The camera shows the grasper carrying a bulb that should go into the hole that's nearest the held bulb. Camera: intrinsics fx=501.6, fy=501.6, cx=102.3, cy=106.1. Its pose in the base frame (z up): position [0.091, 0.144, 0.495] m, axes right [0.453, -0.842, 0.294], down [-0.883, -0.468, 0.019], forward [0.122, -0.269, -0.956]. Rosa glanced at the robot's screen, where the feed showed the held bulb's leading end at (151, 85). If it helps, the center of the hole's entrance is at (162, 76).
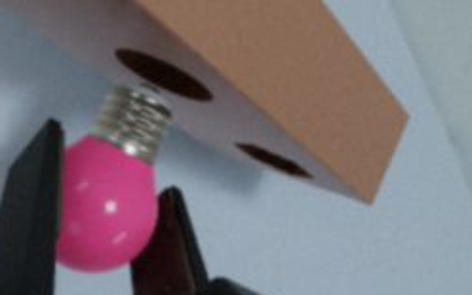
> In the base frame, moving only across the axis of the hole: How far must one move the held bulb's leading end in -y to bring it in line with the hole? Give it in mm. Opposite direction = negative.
+1
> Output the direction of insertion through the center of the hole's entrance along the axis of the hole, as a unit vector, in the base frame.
[1.00, 0.00, 0.00]
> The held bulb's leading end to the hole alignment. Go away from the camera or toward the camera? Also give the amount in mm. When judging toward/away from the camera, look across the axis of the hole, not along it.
Can't tell exactly from this view: probably between 6 mm toward and 6 mm away. A closer look or another angle would help.
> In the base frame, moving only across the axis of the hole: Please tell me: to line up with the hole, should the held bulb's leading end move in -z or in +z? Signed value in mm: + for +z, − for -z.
+4
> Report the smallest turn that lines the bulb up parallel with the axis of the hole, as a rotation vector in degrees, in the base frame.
[0, 1, -1]
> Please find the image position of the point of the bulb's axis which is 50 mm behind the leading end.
(87, 217)
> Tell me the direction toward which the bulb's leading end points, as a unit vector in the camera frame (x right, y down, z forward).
[0.44, -0.89, 0.11]
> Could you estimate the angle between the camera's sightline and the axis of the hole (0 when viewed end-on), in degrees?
76.8°
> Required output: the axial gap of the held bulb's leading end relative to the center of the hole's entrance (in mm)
4 mm
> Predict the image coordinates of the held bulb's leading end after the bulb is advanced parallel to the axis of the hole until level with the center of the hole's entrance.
(156, 75)
